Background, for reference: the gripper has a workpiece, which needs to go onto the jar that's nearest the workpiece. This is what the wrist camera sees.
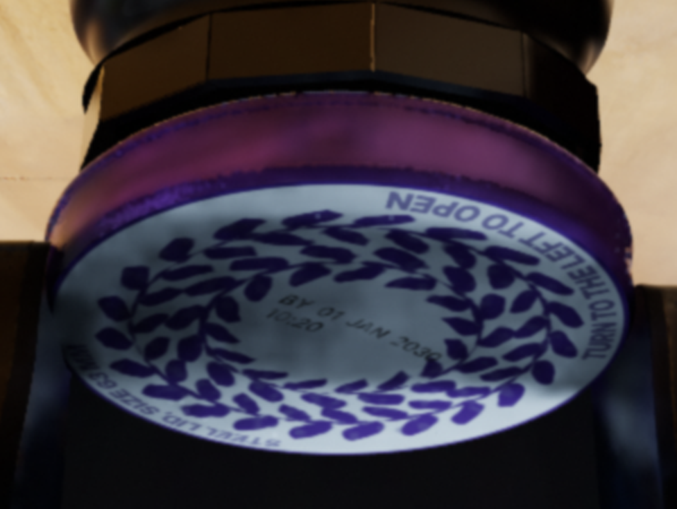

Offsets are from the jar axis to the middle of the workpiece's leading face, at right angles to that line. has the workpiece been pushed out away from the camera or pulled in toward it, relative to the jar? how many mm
pushed out away from the camera, 3.0 mm

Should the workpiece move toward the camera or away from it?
toward

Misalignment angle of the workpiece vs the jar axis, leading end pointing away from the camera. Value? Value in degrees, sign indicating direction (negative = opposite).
15

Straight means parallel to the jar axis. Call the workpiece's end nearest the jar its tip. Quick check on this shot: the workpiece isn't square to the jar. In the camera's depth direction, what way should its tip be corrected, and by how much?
Toward the camera, 15°

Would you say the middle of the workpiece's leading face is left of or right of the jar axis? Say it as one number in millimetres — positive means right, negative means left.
-0.1
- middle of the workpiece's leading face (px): (342, 274)
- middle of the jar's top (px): (345, 185)
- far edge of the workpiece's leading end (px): (341, 395)
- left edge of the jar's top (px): (83, 181)
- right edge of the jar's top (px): (599, 189)
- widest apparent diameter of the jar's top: 521 px
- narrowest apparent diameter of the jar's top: 188 px
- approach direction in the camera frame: [-0.01, -0.94, 0.35]
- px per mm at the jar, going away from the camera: 3.0
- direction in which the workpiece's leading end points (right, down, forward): [-0.03, -0.82, 0.58]
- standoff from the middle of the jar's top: 10.0 mm
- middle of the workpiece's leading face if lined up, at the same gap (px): (344, 267)
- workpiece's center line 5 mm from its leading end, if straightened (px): (342, 316)
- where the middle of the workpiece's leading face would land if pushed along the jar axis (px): (344, 193)
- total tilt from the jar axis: 15°
